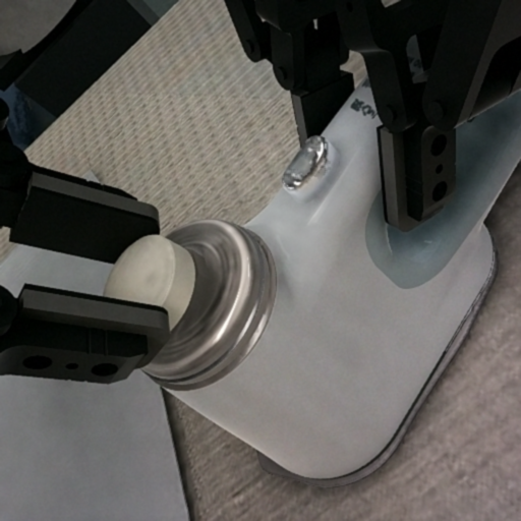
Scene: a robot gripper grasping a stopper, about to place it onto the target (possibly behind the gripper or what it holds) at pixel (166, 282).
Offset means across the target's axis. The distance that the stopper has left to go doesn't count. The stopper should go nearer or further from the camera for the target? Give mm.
Further, 4.3 mm.
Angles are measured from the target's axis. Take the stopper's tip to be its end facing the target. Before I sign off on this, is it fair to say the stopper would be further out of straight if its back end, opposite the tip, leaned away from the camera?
Yes
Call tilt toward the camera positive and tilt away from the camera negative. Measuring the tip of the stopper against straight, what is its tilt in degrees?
+3°
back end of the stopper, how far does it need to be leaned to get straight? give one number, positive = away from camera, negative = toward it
-3°
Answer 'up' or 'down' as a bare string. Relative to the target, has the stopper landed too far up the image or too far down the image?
down
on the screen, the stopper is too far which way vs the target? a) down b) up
a
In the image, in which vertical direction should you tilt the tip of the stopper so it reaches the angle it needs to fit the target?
Down
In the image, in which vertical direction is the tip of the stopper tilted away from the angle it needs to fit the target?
Up
